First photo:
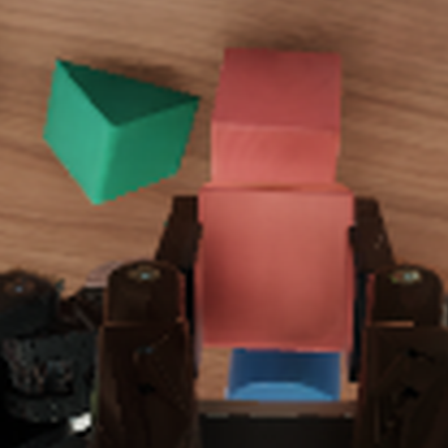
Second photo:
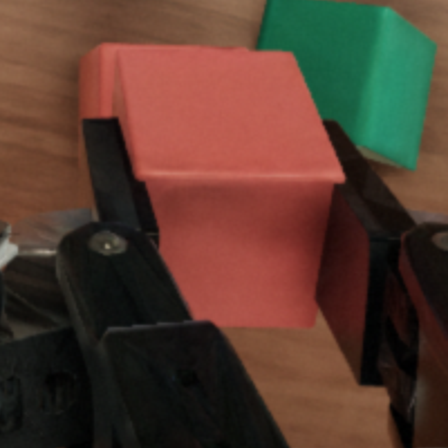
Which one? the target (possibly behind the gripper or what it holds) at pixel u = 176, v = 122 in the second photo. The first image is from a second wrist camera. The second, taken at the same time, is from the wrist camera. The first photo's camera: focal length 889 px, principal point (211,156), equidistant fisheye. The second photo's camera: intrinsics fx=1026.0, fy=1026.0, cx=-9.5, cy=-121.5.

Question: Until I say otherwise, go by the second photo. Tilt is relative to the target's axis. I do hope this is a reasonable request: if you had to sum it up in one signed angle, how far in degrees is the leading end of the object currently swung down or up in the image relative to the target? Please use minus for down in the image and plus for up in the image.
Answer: +40.5°
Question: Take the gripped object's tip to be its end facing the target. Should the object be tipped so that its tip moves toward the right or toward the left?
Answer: Its tip should move toward the left.
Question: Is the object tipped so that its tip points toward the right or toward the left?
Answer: Its tip points toward the right.
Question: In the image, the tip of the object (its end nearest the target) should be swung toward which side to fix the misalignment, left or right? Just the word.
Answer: left
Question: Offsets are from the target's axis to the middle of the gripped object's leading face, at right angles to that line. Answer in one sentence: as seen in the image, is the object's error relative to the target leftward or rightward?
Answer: Its error is leftward.
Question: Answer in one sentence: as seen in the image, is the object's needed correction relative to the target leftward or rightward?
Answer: Its needed correction is rightward.
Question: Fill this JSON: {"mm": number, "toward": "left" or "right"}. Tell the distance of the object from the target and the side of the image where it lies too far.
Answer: {"mm": 1.9, "toward": "left"}
